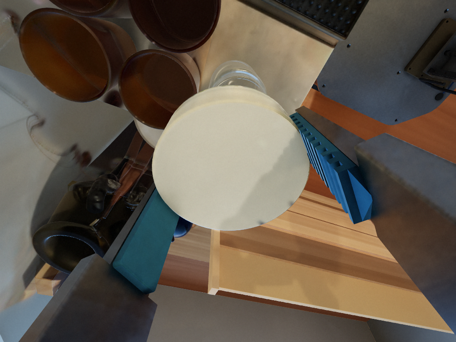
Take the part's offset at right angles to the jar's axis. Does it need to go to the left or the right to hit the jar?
right

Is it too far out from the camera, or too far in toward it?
Too far in toward the camera, 13.4 mm.
